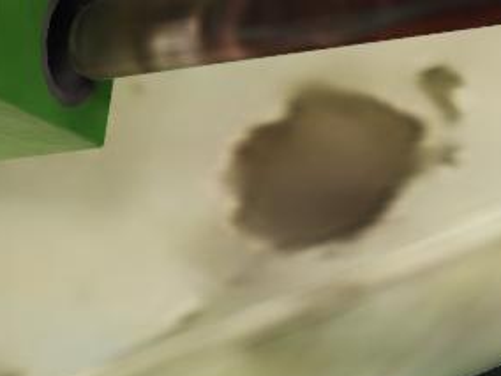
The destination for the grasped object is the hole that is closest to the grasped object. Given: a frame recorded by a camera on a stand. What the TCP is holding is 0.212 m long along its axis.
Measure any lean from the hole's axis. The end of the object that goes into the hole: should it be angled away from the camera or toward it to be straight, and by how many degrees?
Toward the camera, 6°
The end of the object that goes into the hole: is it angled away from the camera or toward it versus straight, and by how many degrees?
Away from the camera, 6°
